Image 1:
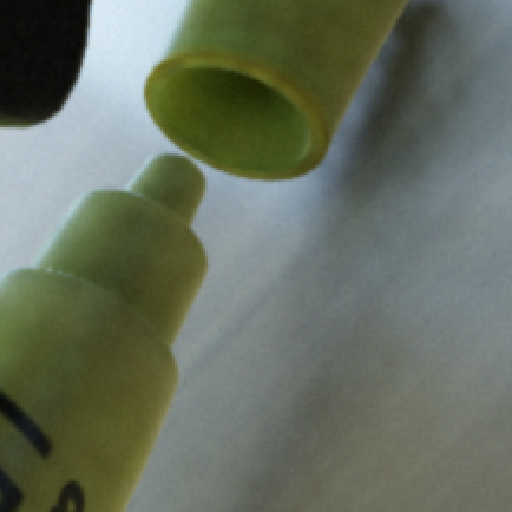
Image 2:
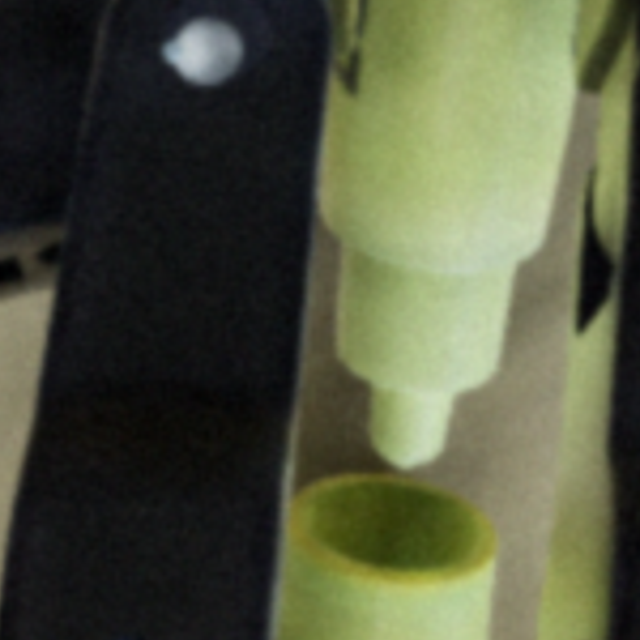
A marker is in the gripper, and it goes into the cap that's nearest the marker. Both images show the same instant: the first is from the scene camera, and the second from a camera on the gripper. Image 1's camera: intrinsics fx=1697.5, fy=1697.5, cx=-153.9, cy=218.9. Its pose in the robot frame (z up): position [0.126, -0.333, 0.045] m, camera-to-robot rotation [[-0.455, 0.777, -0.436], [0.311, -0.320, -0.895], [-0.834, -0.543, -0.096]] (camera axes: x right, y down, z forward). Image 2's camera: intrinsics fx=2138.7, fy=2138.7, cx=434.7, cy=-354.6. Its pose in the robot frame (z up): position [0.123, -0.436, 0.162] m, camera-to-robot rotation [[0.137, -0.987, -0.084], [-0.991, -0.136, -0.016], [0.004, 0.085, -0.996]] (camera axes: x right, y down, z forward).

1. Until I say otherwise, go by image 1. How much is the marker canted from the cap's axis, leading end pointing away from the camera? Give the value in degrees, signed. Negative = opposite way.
3

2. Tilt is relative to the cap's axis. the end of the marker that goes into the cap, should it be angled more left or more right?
left

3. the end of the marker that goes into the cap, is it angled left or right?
right

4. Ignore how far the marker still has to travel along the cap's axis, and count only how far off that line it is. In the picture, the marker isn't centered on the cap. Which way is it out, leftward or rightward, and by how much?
Leftward, 2.1 mm

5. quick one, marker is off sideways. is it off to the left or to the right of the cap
to the left
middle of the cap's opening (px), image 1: (233, 120)
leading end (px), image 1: (187, 156)
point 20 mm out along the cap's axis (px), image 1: (140, 316)
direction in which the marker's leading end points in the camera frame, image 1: [0.51, -0.73, 0.46]
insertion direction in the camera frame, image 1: [0.45, -0.78, 0.44]
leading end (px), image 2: (403, 469)
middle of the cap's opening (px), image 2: (392, 524)
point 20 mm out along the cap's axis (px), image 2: (429, 264)
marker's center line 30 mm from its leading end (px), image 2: (450, 77)
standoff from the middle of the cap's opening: 5.4 mm
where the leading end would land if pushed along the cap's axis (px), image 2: (393, 539)
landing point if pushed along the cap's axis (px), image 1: (211, 106)

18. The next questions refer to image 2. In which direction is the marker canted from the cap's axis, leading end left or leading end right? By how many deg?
right, 1°
